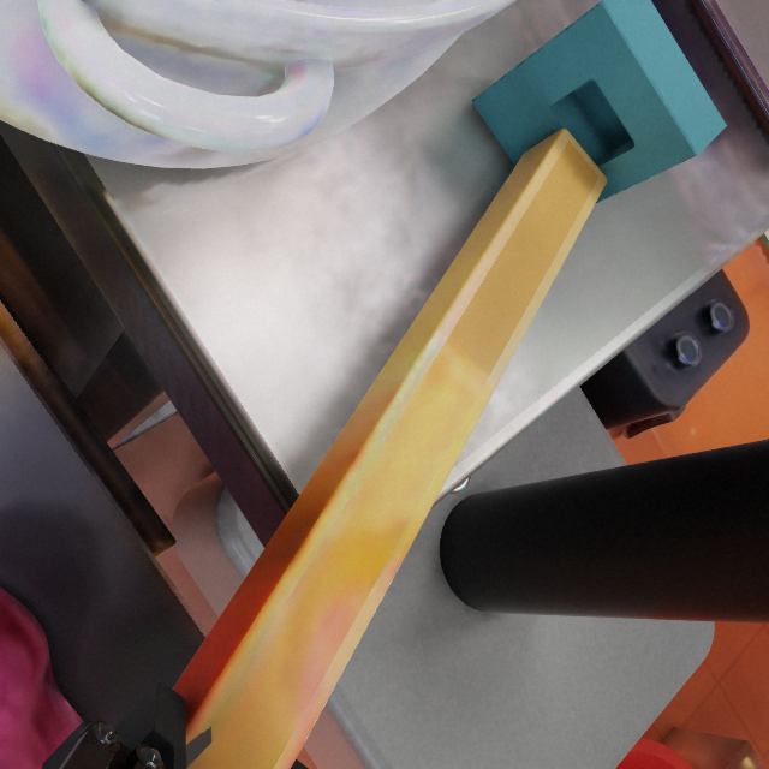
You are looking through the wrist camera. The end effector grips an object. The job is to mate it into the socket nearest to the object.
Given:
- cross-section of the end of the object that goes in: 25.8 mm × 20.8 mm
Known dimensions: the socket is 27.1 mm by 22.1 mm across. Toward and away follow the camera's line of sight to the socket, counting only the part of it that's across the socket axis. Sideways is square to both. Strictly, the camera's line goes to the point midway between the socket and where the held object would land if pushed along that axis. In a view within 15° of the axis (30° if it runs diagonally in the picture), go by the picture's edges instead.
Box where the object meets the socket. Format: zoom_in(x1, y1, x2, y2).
zoom_in(350, 10, 750, 410)
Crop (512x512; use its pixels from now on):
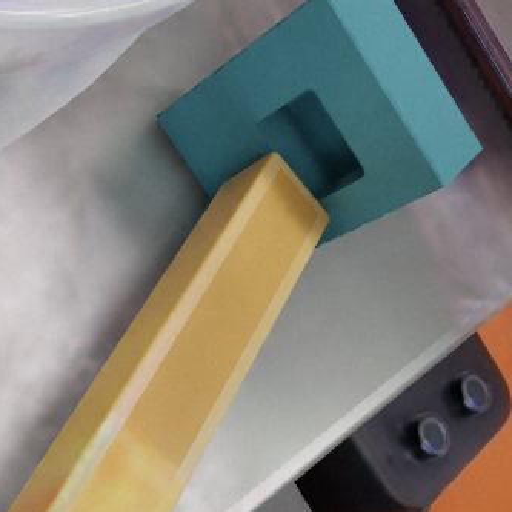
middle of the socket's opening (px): (309, 149)
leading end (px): (277, 198)
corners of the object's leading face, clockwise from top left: (223, 182), (276, 147), (333, 215), (278, 246)
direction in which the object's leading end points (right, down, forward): [0.45, -0.70, 0.55]
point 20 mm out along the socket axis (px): (269, 184)
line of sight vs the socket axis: 40°
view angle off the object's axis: 38°
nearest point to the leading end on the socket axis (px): (303, 154)
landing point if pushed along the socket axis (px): (283, 193)
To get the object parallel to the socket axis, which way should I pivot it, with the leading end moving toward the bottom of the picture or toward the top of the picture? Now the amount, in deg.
11° down
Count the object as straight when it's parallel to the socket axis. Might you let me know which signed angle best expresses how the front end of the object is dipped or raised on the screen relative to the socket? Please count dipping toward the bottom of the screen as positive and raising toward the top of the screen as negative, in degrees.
-11°
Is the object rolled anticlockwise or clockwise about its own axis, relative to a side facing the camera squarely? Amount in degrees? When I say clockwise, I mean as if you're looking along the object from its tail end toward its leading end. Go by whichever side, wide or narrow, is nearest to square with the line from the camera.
24° clockwise
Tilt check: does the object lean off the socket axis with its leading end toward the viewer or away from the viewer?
away
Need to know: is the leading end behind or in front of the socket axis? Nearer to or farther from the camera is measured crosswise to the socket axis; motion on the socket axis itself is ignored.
behind
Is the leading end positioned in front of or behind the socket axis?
behind
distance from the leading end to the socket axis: 17 mm
